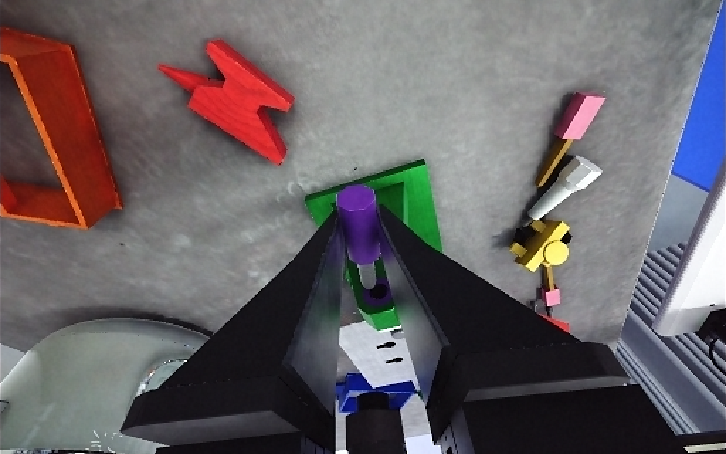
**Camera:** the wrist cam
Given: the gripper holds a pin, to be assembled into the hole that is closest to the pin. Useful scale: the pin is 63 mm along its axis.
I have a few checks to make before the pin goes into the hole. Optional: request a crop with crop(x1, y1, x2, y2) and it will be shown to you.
crop(300, 200, 450, 350)
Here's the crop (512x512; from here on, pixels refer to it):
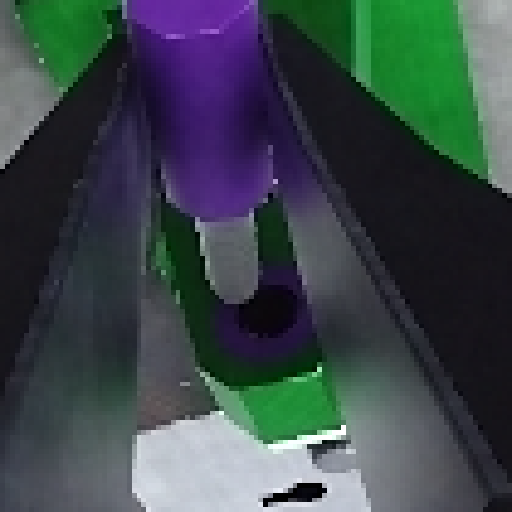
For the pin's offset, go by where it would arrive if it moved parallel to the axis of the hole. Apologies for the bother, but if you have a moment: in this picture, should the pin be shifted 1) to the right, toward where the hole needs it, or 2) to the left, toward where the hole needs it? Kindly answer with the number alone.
1
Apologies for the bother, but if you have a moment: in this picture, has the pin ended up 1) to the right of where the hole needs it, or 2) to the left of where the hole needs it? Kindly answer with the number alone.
2
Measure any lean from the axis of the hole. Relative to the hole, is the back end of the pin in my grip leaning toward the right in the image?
Yes
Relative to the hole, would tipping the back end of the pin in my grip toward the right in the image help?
No
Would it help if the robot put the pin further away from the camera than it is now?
No
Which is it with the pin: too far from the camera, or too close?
Too far from the camera, 3.5 mm.
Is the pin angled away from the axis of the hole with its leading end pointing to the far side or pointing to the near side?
Far side
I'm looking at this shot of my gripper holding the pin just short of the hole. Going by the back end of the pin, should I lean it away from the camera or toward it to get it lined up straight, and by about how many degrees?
Away from the camera, 13°
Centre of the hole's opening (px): (268, 311)
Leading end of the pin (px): (236, 288)
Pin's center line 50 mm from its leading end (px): (202, 71)
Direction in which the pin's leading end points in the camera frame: [0.10, 0.67, 0.74]
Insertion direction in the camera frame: [0.32, 0.74, 0.60]
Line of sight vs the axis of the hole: 40°
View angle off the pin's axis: 30°
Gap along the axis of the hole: 4.3 mm
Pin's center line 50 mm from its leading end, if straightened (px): (112, 44)
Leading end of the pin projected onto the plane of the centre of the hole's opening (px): (244, 304)
